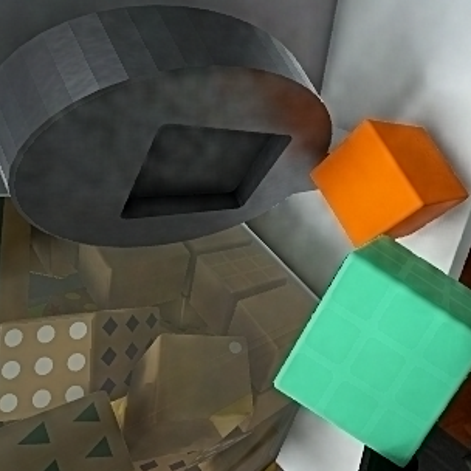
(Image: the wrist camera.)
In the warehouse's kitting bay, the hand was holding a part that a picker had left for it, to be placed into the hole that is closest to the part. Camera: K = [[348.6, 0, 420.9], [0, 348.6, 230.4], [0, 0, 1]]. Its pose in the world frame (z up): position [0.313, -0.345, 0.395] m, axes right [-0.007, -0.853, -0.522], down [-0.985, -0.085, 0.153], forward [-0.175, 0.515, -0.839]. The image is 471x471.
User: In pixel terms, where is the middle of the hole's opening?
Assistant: (211, 175)
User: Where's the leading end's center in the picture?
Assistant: (334, 297)
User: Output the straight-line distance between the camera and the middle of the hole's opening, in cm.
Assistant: 19.8 cm
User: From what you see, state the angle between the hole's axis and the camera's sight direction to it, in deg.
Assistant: 57.8 degrees
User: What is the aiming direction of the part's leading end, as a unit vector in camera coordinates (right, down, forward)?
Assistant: [-0.85, -0.53, 0.03]
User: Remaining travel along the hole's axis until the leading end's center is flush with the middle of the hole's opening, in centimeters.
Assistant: 8.30 cm
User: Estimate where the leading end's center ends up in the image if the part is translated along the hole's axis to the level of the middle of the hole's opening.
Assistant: (248, 144)
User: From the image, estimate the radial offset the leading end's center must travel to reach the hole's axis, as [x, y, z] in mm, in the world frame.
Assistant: [-14.2, 18.3, 9.1]
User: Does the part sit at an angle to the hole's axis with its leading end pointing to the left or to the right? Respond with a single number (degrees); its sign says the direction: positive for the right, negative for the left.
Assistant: -26.9
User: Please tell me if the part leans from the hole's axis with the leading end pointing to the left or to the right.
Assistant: left
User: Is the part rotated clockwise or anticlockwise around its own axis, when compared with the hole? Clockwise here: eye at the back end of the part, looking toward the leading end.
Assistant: clockwise
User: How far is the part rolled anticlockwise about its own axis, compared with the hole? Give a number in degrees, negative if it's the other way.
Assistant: -20.3
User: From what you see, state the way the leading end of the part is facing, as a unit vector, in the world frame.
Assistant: [0.52, 0.78, 0.34]
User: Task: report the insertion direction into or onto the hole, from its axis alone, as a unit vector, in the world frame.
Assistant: [0.79, 0.61, 0.00]
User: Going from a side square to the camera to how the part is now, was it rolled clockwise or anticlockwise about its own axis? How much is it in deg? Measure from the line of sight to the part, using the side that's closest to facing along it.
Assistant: anticlockwise, 24.0 degrees
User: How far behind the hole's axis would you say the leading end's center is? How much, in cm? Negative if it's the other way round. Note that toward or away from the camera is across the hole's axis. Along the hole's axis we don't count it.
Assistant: -1.30
